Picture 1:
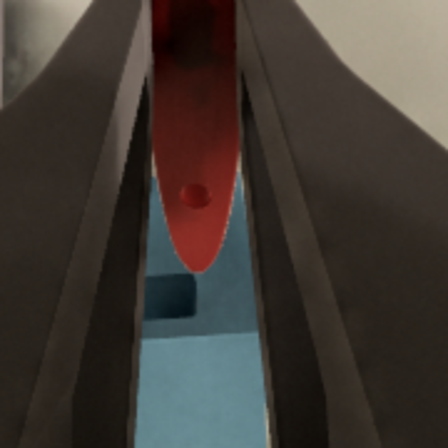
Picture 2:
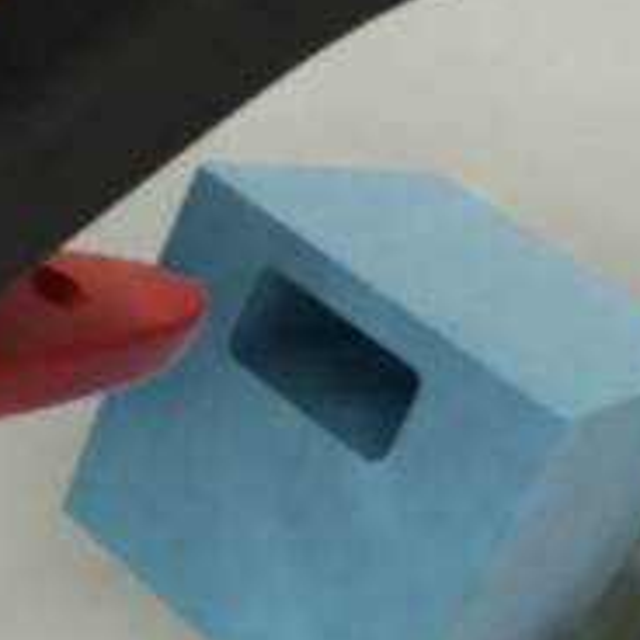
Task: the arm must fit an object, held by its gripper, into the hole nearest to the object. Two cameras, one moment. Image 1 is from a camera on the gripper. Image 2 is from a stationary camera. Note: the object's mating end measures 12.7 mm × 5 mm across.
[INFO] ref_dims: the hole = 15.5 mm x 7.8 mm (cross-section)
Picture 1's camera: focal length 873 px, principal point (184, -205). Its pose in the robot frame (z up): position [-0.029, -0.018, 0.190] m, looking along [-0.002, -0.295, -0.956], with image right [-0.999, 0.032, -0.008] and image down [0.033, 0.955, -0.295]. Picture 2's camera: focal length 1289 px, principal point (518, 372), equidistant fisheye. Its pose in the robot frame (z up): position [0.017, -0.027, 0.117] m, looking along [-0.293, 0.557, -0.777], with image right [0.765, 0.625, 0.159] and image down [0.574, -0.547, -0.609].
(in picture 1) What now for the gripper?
Tilt the object's back end 3° away from the camera, pivoting on its leading end. Twist it 7° counterclockwise, as seen from its back end. Shift the object 8.0 mm left. Then guide it straight in.
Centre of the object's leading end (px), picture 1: (198, 261)
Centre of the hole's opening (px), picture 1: (144, 297)
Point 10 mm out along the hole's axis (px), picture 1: (141, 242)
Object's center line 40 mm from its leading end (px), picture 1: (194, 27)
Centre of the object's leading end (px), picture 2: (189, 314)
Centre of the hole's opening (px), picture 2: (320, 364)
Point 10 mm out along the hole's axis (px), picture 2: (233, 380)
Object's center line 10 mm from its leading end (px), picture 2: (90, 318)
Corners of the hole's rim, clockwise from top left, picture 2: (264, 260), (427, 377), (379, 471), (223, 351)
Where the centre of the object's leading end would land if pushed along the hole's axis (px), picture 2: (239, 308)
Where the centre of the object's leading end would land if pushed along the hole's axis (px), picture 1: (199, 292)
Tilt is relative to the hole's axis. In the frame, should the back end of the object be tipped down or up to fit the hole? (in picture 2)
down
